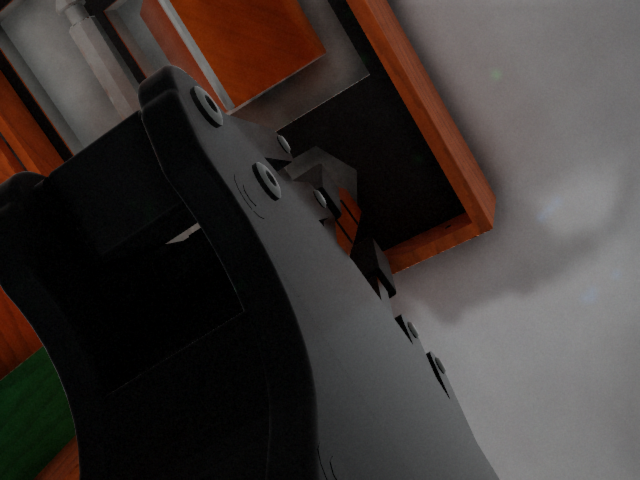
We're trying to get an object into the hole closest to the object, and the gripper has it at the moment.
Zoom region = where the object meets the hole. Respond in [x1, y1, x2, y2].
[210, 80, 430, 300]
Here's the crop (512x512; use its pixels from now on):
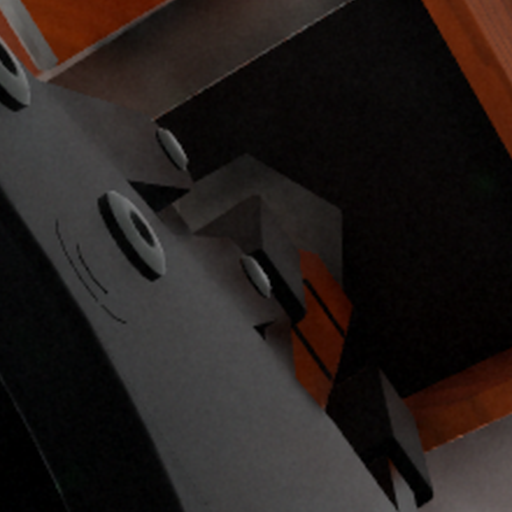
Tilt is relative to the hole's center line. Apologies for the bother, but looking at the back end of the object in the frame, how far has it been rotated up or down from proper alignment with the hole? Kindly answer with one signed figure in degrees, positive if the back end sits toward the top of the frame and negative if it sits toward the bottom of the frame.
-7.4°
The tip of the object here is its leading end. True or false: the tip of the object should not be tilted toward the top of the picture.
True
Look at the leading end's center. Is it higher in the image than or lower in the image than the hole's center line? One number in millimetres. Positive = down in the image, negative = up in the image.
4
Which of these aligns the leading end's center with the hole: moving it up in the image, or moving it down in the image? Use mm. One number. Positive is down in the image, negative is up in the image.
-4
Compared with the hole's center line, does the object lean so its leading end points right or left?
Left
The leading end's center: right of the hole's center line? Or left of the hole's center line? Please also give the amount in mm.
3 mm right
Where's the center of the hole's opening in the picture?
(250, 258)
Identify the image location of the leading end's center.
(270, 311)
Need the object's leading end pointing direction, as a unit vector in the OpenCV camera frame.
[0.18, -0.49, 0.85]
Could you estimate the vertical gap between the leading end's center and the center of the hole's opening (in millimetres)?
2
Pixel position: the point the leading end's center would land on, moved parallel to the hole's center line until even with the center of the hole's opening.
(276, 304)
